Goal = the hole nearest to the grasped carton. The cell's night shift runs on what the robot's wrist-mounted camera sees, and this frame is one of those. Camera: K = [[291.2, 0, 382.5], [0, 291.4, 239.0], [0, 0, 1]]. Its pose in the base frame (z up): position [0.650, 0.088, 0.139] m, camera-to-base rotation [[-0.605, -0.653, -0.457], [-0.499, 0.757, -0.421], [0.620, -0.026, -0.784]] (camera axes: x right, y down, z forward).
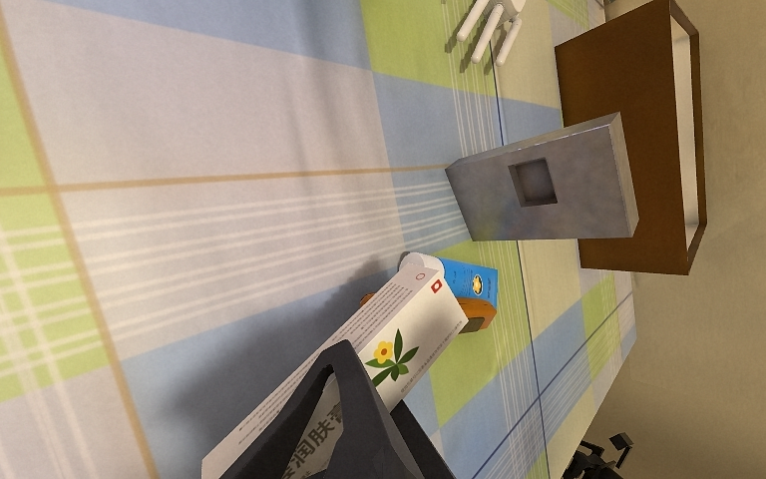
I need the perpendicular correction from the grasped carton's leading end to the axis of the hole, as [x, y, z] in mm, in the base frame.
[3.7, -1.2, 4.4]
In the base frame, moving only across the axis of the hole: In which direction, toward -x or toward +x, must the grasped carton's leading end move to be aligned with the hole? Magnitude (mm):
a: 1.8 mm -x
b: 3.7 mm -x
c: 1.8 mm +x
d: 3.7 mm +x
d
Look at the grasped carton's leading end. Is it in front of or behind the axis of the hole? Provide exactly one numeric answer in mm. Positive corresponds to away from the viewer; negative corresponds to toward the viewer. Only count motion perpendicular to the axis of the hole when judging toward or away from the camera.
5.9
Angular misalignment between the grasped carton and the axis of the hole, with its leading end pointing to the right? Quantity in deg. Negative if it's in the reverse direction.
1.3
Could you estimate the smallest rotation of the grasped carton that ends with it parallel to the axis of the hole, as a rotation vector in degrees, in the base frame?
[10, -3, -6]
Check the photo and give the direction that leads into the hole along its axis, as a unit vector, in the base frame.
[-0.30, -0.95, 0.00]
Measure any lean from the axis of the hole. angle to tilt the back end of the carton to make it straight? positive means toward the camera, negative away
+11.7°
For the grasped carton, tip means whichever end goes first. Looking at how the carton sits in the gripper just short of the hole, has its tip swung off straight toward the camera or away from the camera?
Its tip has swung 11.7° toward the camera.
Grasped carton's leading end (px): (437, 290)
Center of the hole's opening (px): (532, 184)
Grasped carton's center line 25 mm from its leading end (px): (406, 323)
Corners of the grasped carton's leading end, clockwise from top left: (407, 262), (439, 270), (469, 320), (435, 307)
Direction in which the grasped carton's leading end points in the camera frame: [0.70, -0.61, 0.36]
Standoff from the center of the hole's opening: 126.8 mm
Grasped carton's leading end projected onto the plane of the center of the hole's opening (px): (527, 189)
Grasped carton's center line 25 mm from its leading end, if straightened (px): (409, 321)
